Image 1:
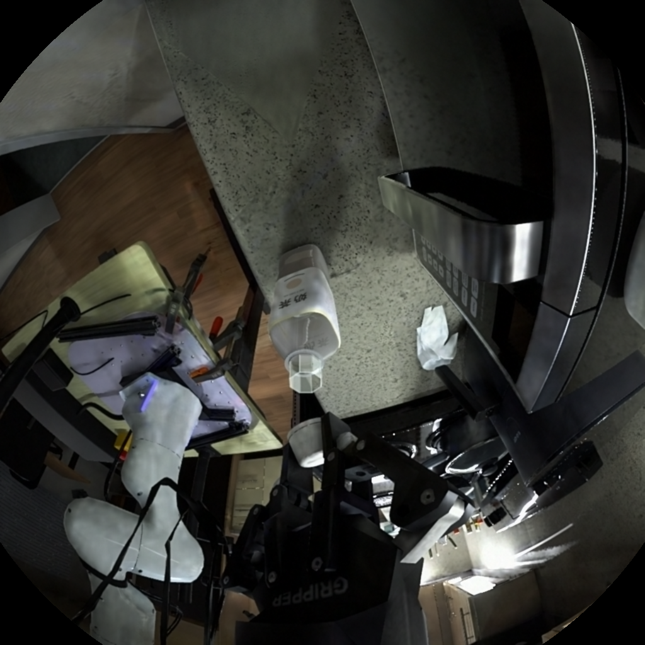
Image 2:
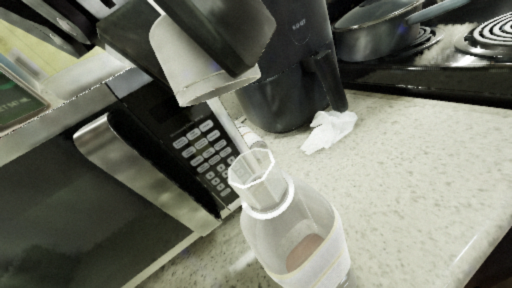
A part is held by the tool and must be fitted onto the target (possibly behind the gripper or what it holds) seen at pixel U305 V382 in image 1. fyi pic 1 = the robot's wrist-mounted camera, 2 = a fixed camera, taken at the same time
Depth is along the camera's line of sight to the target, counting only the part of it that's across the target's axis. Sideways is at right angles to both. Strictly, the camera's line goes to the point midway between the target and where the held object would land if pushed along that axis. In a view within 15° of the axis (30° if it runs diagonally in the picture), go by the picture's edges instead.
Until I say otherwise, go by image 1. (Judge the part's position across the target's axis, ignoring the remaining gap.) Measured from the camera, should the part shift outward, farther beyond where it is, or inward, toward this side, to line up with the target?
Inward
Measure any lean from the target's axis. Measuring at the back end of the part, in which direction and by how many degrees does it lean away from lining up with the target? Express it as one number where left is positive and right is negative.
-20°
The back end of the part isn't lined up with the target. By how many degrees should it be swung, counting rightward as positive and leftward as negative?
-20°
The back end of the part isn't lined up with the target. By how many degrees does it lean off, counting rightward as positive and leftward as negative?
+20°
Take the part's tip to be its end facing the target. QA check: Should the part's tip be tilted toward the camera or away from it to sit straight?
The tip should be tilted 4° away from the camera.
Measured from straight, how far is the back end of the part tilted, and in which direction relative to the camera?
4°, away from the camera
